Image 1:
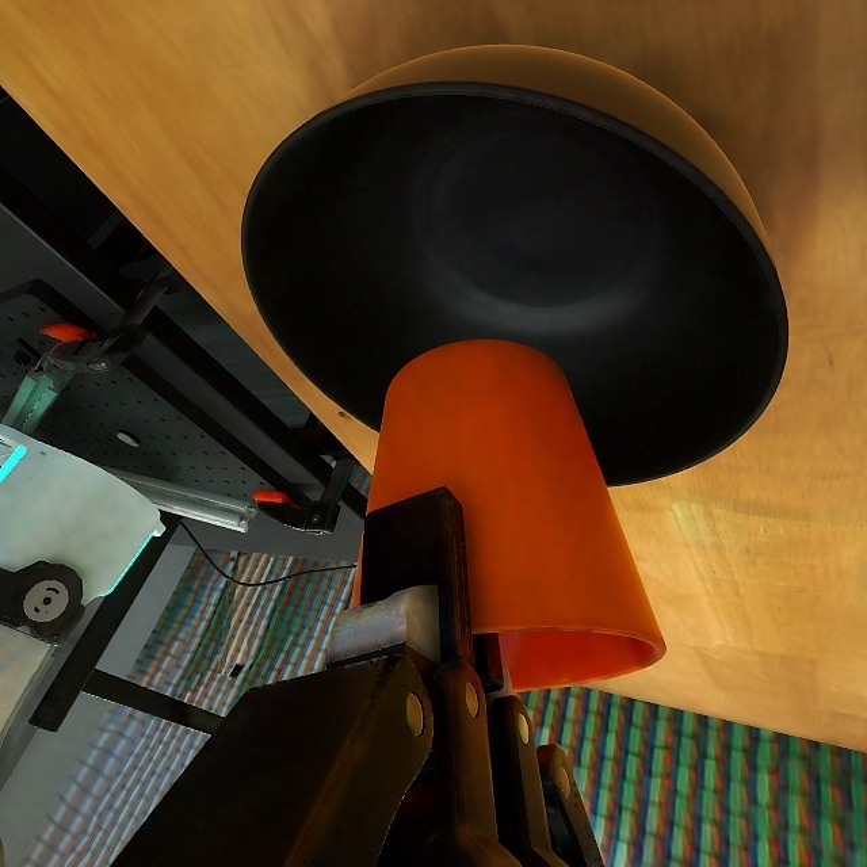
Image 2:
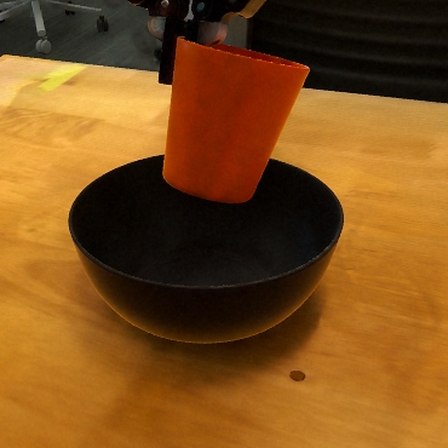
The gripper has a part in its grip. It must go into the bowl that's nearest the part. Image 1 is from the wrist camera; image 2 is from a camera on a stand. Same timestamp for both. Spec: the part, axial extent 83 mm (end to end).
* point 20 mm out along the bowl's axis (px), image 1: [467, 402]
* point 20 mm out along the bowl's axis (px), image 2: [202, 180]

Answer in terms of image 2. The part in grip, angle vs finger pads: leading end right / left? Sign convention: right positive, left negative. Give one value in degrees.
-8
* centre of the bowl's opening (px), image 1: [485, 353]
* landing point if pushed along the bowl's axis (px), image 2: [205, 209]
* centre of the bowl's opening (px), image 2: [202, 208]
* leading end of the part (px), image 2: [206, 189]
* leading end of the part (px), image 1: [475, 391]

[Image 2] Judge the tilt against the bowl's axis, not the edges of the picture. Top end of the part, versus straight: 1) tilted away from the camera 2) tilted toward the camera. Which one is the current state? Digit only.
1
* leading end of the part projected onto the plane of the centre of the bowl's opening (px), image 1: [487, 358]
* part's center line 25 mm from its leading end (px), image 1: [481, 460]

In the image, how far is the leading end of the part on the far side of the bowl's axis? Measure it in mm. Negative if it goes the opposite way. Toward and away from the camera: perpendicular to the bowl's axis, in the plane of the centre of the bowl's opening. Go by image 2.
-0.8
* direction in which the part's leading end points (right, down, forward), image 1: [-0.04, -0.85, 0.53]

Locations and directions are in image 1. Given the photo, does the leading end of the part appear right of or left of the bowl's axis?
right

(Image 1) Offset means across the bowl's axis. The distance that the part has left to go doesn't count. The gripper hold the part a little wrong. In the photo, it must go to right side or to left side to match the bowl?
Left side
